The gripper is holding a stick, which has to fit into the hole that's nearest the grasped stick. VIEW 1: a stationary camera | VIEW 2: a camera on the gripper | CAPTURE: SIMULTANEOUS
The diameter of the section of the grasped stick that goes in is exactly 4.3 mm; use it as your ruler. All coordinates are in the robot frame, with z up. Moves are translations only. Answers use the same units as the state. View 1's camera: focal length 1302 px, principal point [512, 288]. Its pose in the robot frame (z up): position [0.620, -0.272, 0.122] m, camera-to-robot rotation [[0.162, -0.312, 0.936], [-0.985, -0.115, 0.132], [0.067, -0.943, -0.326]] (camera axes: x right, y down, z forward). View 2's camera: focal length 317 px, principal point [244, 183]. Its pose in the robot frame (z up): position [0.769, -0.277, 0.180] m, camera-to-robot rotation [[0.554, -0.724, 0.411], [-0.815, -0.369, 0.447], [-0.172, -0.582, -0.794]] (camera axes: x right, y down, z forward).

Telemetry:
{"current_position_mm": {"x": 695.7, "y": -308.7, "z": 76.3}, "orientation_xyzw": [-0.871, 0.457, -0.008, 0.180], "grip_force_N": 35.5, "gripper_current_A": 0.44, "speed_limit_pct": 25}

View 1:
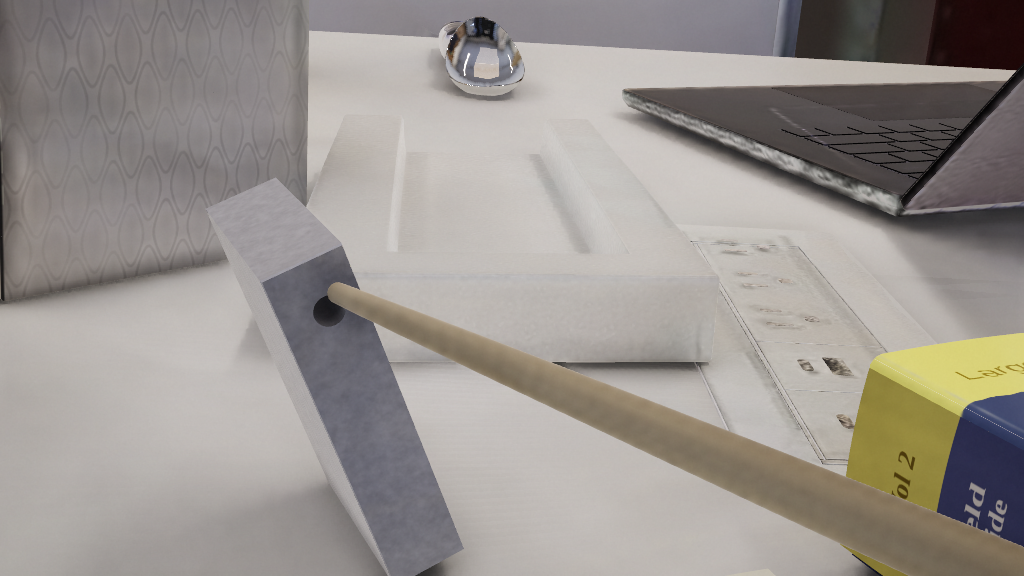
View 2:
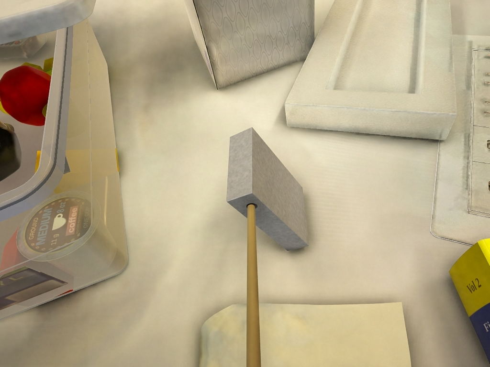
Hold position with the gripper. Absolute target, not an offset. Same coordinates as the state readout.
{"x": 695.7, "y": -308.7, "z": 76.3}
